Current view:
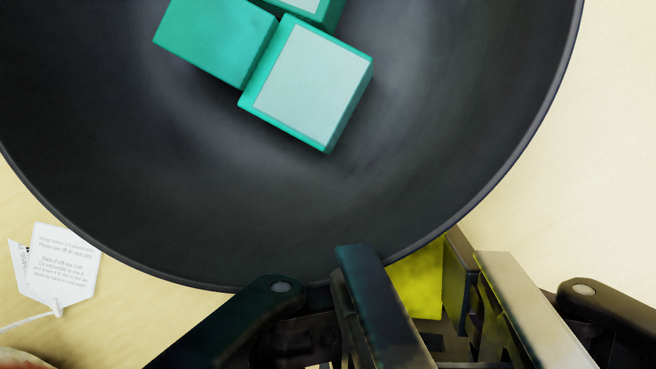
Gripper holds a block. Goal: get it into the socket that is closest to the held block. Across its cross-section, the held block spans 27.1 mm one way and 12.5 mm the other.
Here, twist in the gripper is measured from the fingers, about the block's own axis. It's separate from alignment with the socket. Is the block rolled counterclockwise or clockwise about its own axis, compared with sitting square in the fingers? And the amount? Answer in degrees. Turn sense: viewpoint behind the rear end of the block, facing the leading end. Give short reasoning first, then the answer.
Across its leading end, its midline runs from (360, 306) to (439, 314)
Square in the fingers, that would run from (360, 309) to (438, 312)
So it's rolled about 10° clockwise
Final answer: clockwise, 10°
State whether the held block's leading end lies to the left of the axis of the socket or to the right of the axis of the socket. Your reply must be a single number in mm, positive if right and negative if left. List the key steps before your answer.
Leading end at (399, 310), socket at (398, 338)
Gap along the axis ≈ 7.4 mm
Pushed straight in, it lands at (398, 331)
Its miss has a component of 0.6 px left
Scale that way ≈ 2.99 px/mm
Offset = 0.6 / 2.99 = 0.2 mm
Final answer: -0.2
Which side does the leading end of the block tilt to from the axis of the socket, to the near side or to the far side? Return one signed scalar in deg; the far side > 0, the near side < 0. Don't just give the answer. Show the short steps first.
If it were straight, the block would be seen about 71° from end-on
It's seen about 70° from end-on
Its rear end leans 71 - 70 = 1° to the near side, so its leading end points to the far side
Final answer: 1
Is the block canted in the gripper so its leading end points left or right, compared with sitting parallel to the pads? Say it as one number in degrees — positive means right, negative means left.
-2
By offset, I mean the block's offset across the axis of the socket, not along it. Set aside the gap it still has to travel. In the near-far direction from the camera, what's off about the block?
It's too far from the camera.
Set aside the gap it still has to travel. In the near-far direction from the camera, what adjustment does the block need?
Move it nearer the camera.
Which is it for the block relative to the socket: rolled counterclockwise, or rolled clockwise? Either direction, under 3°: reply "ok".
ok
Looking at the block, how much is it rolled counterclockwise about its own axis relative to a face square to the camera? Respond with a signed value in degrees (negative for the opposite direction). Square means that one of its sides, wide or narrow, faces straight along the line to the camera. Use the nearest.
1
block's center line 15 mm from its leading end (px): (402, 268)
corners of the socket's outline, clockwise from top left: (356, 325), (442, 334), (446, 353), (351, 342)
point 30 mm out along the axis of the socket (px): (404, 249)
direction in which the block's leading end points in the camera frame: [-0.05, 0.99, 0.10]
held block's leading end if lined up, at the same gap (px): (399, 316)
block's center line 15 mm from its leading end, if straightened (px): (402, 267)
